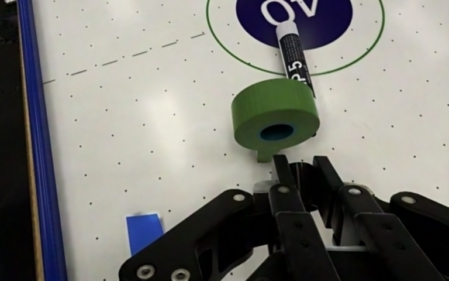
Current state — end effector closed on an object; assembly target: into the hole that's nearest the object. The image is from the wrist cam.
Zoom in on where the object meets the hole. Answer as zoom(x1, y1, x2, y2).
zoom(250, 80, 370, 200)
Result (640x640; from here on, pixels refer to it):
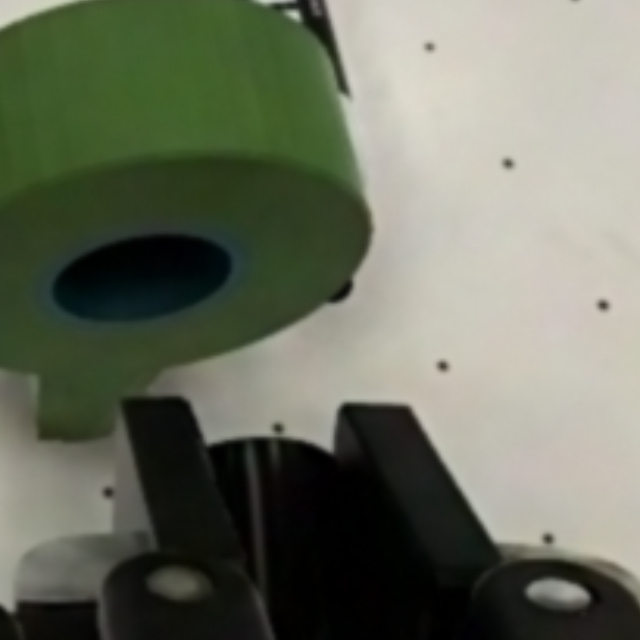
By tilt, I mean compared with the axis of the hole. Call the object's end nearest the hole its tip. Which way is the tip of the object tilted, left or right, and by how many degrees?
Right, 7 degrees
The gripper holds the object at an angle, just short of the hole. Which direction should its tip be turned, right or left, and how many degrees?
Left, 7 degrees
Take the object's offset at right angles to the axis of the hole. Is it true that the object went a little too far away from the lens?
No
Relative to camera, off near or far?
Near
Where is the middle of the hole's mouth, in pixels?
x=141, y=280
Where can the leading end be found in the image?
x=256, y=464
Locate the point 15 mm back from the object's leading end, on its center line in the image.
x=266, y=605
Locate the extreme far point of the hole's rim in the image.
x=150, y=318
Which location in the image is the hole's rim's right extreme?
x=232, y=262
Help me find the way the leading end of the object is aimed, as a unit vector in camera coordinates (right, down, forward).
[0.04, -0.89, 0.45]
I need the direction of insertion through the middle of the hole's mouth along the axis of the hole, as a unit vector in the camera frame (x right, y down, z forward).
[-0.08, -0.89, 0.46]
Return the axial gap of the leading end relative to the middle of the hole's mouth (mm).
25 mm
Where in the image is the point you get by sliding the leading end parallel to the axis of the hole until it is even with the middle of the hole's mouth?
x=213, y=256
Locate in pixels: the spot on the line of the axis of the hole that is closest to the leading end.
x=179, y=485
